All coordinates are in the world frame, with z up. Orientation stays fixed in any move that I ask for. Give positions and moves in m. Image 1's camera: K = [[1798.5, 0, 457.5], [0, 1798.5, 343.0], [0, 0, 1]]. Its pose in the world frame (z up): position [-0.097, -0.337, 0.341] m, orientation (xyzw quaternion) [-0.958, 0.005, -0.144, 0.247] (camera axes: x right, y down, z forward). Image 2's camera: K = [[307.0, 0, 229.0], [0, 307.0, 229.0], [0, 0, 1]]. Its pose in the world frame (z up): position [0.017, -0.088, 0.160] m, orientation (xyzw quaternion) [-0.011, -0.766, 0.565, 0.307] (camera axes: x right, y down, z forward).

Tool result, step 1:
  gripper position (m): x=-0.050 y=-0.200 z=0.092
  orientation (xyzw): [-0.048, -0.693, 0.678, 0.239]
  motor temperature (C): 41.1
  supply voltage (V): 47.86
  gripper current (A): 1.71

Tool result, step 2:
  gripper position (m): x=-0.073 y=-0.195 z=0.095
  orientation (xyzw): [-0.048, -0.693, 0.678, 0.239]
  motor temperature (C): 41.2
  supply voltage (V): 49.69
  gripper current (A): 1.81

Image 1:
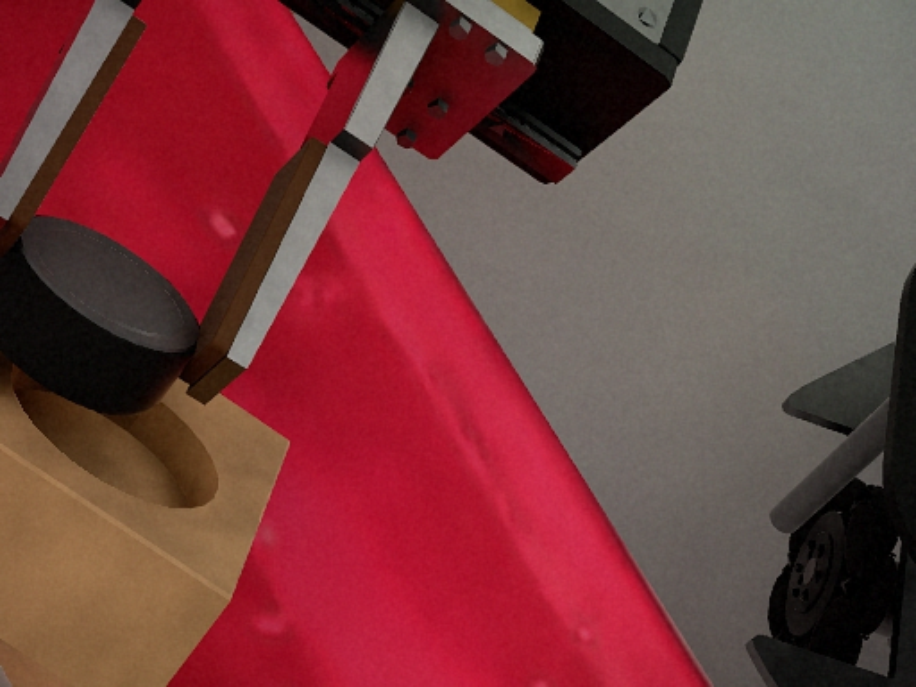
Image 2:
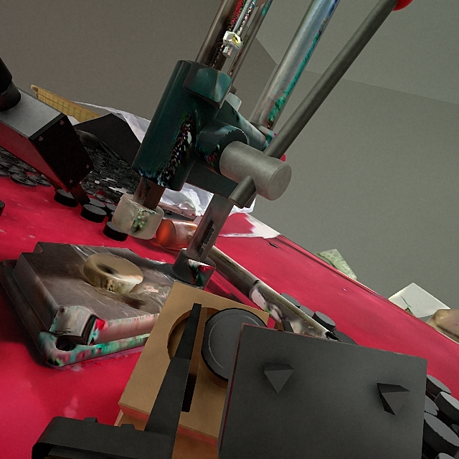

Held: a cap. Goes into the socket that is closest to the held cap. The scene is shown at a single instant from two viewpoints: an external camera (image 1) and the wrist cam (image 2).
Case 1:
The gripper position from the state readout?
x=-0.073 y=-0.195 z=0.095
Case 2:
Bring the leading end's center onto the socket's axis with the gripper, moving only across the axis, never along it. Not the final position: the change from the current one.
x=0.011 y=-0.009 z=-0.001
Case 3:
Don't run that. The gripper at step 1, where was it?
x=-0.050 y=-0.200 z=0.092
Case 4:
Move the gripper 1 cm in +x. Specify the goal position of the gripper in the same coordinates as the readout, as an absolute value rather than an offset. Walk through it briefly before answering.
Now at x=-0.073 y=-0.195 z=0.095
Move by x=0.010 y=0.000 z=0.000
x: -0.073 + 0.010 = -0.063
y: -0.195 + 0.000 = -0.195
z: 0.095 + 0.000 = 0.095
Final answer: x=-0.063 y=-0.195 z=0.095
